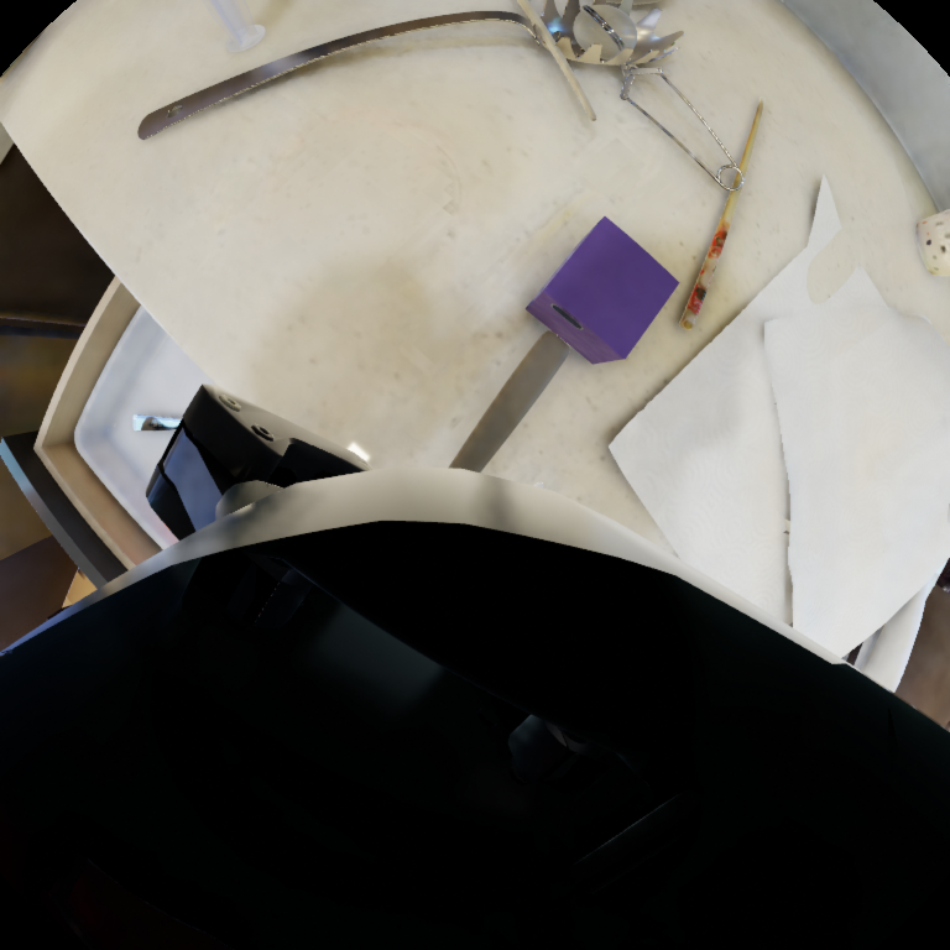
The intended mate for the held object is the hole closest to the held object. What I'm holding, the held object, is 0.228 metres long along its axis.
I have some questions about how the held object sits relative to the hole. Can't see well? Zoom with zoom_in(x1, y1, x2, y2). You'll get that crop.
zoom_in(470, 300, 620, 450)
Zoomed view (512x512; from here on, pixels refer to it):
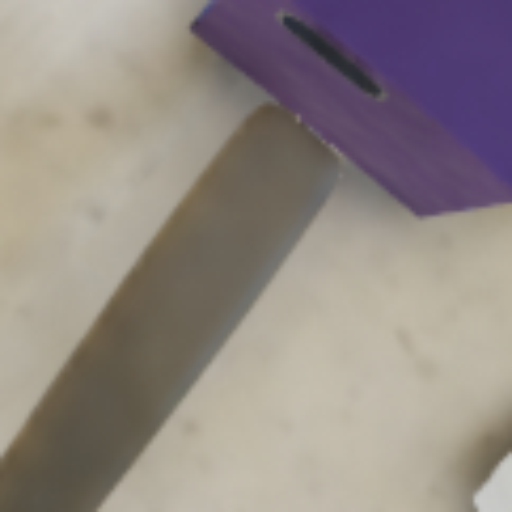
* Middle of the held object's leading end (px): (306, 129)
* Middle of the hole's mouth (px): (331, 55)
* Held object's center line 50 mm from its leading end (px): (79, 441)
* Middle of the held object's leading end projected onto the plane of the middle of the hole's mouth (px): (351, 71)
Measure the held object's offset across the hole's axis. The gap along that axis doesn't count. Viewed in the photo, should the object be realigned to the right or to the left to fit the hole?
Left
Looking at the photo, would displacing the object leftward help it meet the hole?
Yes
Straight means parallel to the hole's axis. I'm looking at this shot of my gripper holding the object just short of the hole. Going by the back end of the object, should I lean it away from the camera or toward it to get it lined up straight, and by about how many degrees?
Away from the camera, 11.4°
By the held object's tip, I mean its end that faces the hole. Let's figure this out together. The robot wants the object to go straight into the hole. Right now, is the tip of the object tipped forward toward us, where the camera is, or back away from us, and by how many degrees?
Back away from us, 11.4 degrees.
